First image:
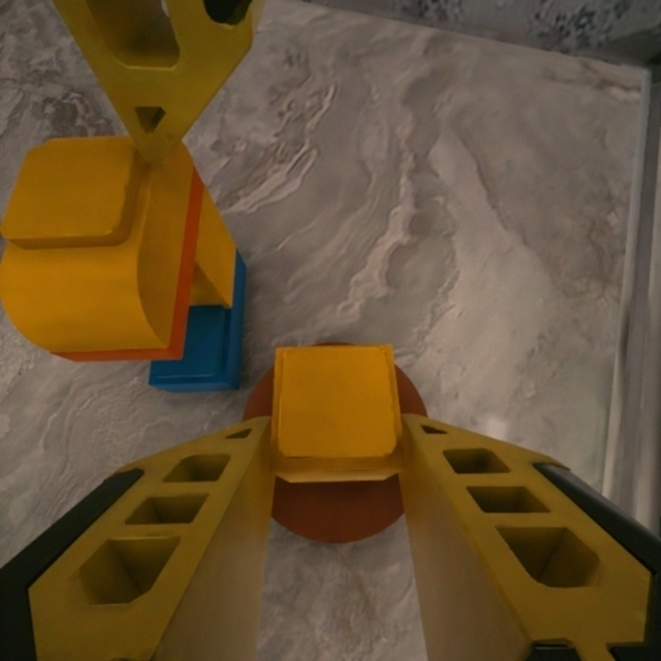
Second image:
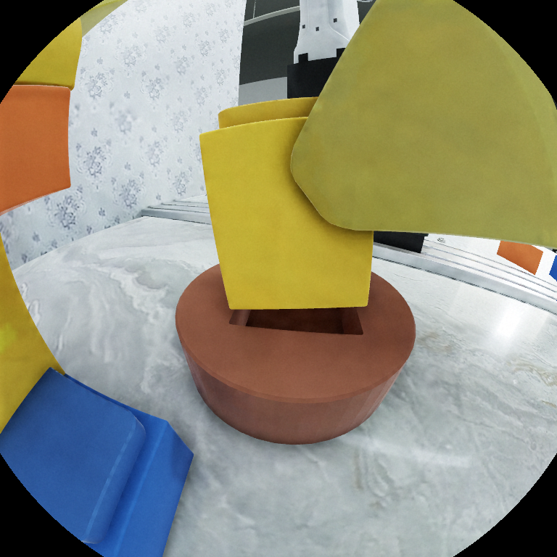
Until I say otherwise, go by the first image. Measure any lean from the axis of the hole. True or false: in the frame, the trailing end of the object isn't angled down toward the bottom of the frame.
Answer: True

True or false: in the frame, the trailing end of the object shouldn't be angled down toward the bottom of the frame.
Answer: False

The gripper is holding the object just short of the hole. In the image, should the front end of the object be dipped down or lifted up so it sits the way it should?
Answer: up
